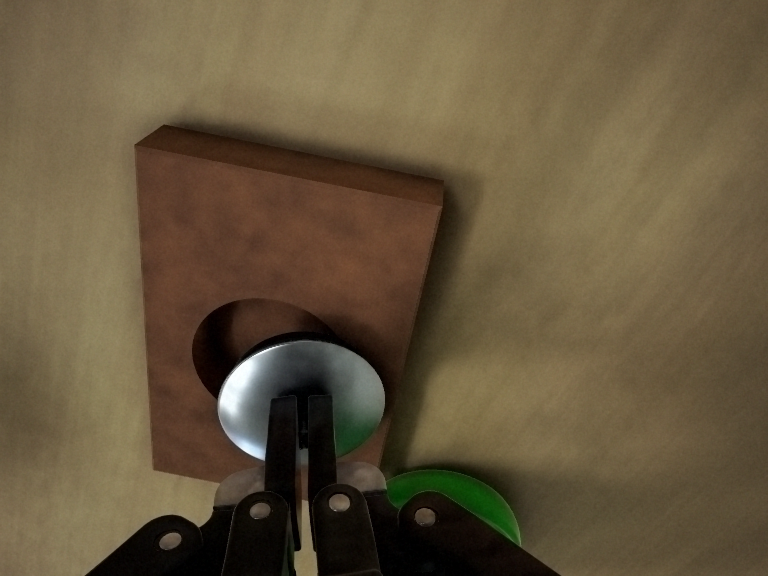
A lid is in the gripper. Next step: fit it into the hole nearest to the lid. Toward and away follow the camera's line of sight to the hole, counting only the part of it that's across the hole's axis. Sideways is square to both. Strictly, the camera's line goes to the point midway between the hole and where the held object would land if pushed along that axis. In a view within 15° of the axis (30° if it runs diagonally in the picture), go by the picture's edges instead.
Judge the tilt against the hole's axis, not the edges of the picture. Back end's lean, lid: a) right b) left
a
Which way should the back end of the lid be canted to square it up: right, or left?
It should be canted left.
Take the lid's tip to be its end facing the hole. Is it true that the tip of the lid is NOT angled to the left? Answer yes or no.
no
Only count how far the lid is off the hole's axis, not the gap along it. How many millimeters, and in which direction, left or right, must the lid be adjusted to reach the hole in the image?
11.9 mm, left
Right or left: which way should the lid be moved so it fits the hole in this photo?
left
